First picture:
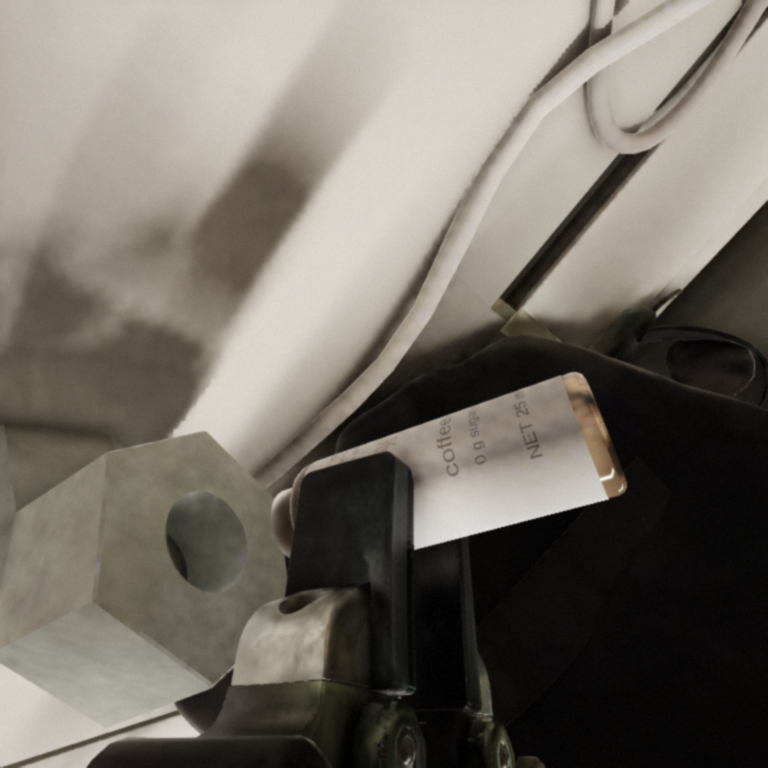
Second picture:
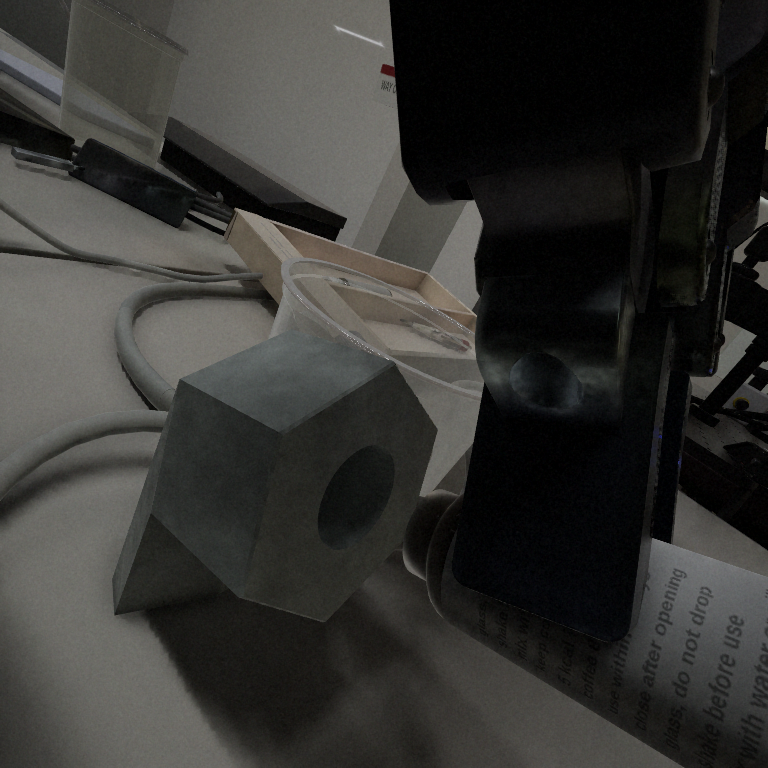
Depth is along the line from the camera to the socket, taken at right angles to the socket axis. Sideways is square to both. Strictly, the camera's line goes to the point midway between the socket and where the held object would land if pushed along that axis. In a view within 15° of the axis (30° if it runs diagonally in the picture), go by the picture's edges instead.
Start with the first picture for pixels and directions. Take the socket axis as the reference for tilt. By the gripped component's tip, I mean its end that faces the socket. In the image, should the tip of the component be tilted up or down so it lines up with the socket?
down
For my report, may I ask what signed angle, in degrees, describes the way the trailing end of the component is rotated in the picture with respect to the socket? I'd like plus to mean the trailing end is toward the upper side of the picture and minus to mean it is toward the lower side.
-8°
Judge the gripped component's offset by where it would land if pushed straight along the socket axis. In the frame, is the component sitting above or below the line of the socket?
Below
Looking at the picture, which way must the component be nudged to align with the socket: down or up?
Up
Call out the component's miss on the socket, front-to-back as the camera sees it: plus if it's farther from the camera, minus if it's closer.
+2.8 mm
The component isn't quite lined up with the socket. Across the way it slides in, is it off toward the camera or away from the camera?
away
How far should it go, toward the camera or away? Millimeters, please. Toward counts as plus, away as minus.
+2.8 mm
